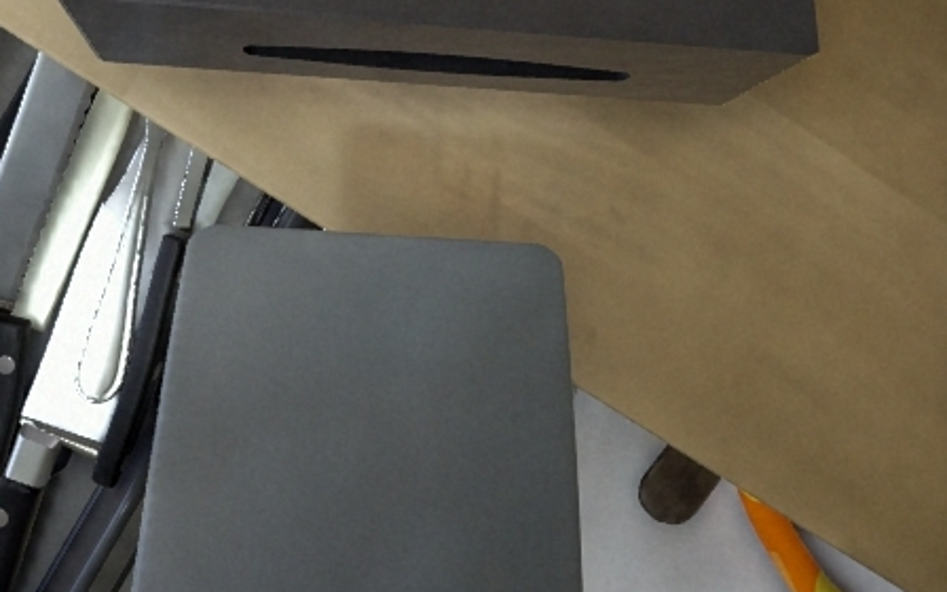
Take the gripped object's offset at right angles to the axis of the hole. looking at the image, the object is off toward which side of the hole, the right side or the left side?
the left side
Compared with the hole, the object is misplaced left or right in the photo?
Left
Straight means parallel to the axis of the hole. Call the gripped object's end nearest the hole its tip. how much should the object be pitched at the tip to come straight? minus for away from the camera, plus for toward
+4°
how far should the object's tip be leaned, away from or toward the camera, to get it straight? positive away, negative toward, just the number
-4°
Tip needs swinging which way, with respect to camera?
Toward the camera.
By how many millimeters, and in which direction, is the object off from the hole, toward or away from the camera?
2 mm toward the camera
